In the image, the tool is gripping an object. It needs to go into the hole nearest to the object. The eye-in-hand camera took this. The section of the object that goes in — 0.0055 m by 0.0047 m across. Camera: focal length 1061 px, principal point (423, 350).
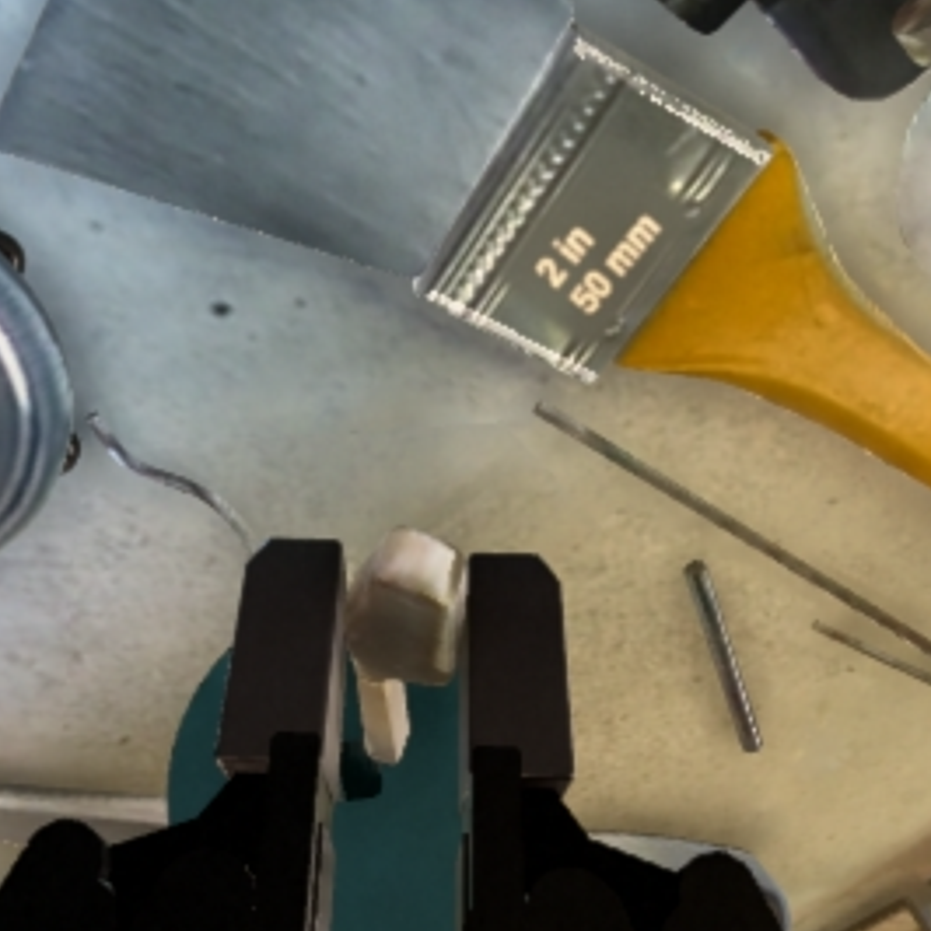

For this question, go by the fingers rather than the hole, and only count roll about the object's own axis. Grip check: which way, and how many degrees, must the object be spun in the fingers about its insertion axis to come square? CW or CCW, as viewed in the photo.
CCW 16°

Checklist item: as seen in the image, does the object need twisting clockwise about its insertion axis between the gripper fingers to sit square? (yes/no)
No

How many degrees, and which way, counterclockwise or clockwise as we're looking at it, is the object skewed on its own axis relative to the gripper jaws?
16 degrees clockwise

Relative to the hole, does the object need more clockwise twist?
No.

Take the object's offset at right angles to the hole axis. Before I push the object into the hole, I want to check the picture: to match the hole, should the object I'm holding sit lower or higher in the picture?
lower

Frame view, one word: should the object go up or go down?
down

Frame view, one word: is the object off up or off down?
up

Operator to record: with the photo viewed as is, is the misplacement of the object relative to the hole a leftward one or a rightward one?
Rightward

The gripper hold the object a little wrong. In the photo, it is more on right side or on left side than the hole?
Right side
